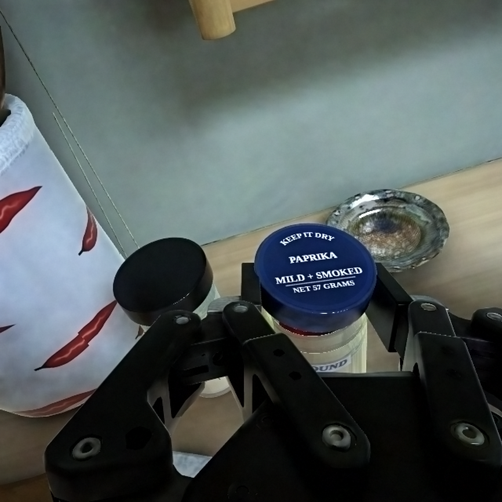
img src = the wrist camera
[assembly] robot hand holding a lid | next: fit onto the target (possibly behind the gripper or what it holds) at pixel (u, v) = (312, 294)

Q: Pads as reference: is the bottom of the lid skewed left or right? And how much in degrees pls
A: right, 1°
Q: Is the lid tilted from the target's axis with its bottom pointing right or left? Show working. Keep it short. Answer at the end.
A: Bottom at (311, 282)
10 mm back along its center line: (314, 267)
If it were straight, that would be at (309, 267)
The difference has a component of 5.2 px right
At about 2.42 px/mm, that's 5.2 / 2.42 = 2.1 mm
Its rear end leans asin(2.1 / 10) = 12° that way, so its bottom points left
Answer: left
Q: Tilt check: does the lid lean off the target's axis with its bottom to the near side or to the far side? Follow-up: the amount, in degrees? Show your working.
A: Bottom at (311, 282)
10 mm back along its center line: (314, 267)
If it were straight, that would be at (309, 267)
The difference has a component of 0.0 px to the near side
At about 1.82 px/mm, that's 0.0 / 1.82 = 0.0 mm
Its rear end leans asin(0.0 / 10) = 0° that way
Answer: 0°
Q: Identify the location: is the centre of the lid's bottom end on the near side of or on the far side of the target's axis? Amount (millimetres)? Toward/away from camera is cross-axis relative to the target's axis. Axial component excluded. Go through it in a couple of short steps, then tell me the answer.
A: Bottom at (311, 282), target at (312, 294)
Gap along the axis ≈ 7.7 mm
Pushed straight on, it lands at (312, 292)
Its miss has a component of 1.6 px to the far side
Scale that way ≈ 1.79 px/mm
Offset = 1.6 / 1.79 = 0.9 mm
Answer: far side, 0.9 mm
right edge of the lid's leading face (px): (369, 282)
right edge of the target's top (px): (365, 287)
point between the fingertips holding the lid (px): (308, 279)
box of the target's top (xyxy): [263, 256, 365, 339]
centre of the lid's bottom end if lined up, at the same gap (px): (311, 284)
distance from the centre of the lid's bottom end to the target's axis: 0.9 mm
